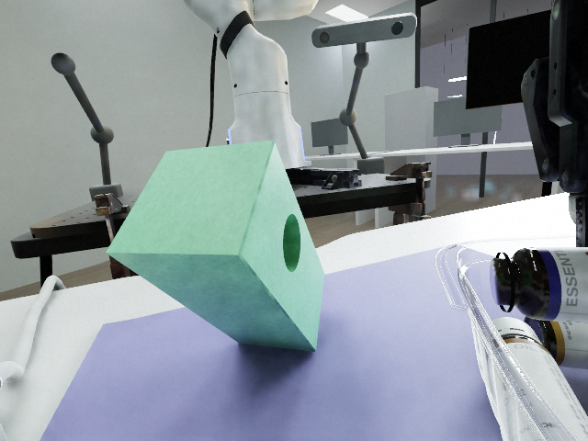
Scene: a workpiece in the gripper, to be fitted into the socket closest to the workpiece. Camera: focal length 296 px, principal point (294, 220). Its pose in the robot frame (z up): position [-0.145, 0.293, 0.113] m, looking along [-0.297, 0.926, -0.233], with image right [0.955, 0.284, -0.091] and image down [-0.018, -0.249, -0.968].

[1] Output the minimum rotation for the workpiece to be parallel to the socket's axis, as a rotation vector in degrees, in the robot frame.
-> [0, 2, 4]

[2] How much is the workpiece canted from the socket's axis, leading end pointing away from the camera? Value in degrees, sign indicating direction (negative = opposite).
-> 4

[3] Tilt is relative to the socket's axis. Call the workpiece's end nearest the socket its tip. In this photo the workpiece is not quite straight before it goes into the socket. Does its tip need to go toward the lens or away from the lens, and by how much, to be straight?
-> Toward the lens, 4°

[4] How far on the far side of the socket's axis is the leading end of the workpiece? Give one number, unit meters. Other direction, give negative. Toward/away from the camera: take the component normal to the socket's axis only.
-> -0.0007

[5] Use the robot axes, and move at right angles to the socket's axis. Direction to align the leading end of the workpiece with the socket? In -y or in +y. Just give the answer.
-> +y

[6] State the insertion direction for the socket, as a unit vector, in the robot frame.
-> [-1.00, 0.00, 0.00]

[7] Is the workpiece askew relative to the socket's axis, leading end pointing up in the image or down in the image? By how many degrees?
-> 0°

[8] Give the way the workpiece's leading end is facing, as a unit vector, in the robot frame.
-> [-1.00, 0.06, -0.03]
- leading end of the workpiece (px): (495, 281)
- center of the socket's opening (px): (292, 242)
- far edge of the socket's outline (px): (300, 244)
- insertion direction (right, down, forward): [-0.95, 0.02, 0.30]
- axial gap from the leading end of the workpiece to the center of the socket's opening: 0.0753 m
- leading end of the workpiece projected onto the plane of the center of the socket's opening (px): (291, 273)
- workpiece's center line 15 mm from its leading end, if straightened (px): (546, 283)
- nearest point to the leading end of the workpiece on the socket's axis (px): (492, 243)
